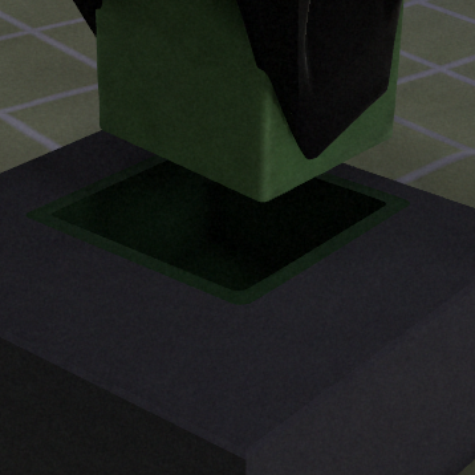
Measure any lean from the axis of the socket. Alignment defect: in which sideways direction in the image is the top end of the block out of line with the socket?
Right
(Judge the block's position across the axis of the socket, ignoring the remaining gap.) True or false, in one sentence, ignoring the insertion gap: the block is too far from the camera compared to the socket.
True, it is too far from the camera.
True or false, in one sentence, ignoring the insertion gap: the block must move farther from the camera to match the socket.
False, it must not move farther from the camera.
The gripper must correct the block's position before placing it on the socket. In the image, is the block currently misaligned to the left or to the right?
To the right
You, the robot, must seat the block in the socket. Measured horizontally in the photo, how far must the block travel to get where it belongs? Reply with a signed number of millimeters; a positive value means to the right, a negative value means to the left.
-4.3 mm
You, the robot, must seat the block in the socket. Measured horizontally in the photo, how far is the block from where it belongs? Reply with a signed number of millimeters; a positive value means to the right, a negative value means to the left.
+4.3 mm
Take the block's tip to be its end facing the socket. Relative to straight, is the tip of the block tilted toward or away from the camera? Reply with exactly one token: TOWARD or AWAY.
AWAY
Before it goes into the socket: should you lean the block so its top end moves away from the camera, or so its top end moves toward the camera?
away
